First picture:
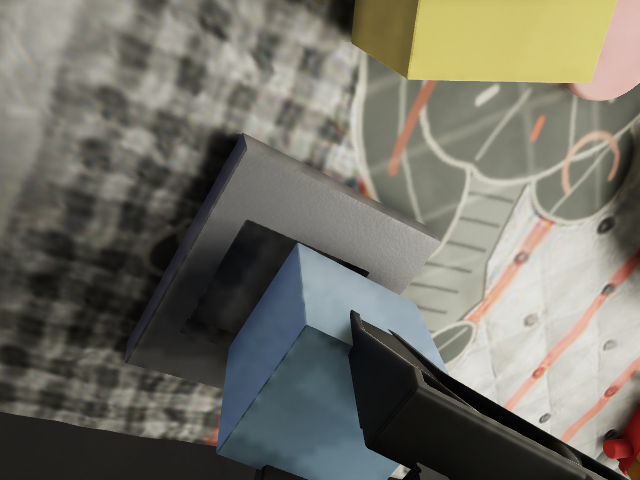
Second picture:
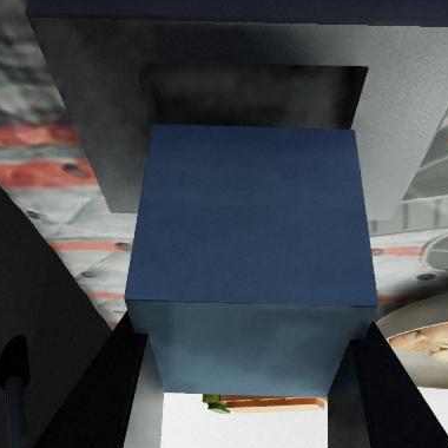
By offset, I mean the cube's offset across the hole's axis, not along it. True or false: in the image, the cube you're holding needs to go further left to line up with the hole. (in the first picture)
True

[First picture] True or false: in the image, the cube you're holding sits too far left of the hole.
False

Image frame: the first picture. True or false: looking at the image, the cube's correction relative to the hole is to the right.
False

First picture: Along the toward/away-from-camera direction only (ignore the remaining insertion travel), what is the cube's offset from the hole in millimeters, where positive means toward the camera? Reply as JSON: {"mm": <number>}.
{"mm": -14.5}

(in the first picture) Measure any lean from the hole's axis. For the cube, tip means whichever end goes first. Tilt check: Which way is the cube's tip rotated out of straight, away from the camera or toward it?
The tip is rotated 7.2° away from the camera.

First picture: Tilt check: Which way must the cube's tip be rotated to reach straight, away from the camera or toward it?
The tip must be rotated 7.2° toward the camera.

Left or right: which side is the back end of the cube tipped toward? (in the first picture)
Left

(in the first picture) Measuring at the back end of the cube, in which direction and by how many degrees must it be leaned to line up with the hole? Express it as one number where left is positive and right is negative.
-6.7°

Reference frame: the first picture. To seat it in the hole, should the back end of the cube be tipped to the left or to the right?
right
